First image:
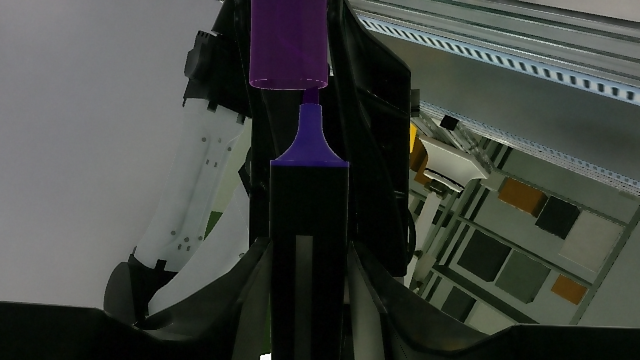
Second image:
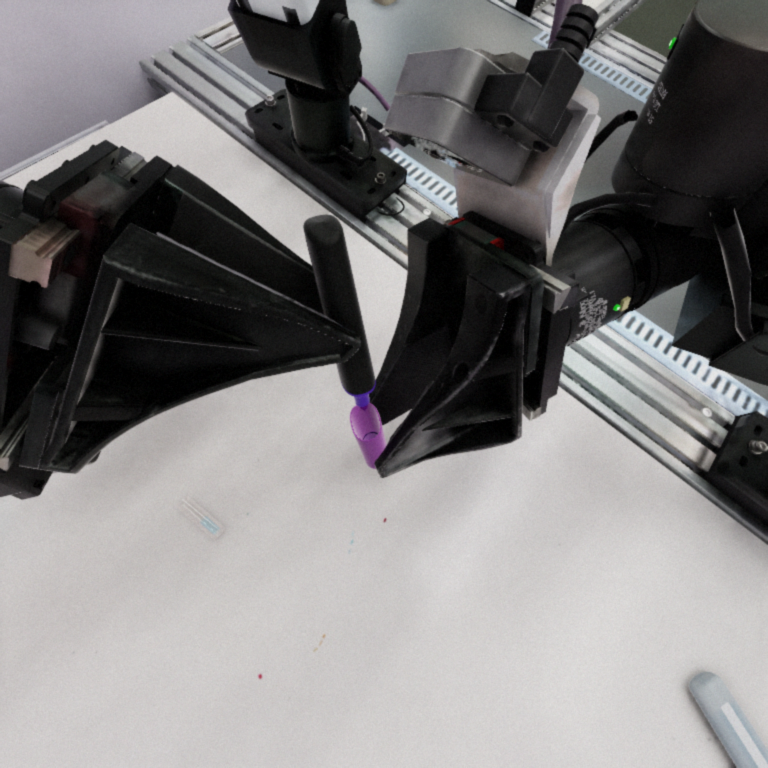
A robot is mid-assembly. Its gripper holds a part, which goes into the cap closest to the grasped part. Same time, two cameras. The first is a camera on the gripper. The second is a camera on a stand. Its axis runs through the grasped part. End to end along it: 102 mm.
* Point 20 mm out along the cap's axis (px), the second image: x=357, y=396
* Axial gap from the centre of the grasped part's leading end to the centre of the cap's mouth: 0.3 mm
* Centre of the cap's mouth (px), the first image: x=288, y=84
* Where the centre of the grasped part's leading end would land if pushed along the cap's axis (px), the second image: x=364, y=409
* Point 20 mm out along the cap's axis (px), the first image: x=287, y=142
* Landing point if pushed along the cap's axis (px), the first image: x=311, y=85
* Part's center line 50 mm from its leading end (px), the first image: x=308, y=229
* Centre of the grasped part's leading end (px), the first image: x=311, y=86
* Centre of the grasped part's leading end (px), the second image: x=364, y=409
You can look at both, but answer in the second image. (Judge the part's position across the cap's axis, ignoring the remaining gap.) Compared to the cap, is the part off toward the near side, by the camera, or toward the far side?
Toward the far side, 7.8 mm.
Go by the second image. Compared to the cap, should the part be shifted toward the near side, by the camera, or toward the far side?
Toward the near side, 7.8 mm.
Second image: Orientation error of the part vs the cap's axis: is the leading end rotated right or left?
Left
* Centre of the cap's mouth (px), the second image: x=365, y=420
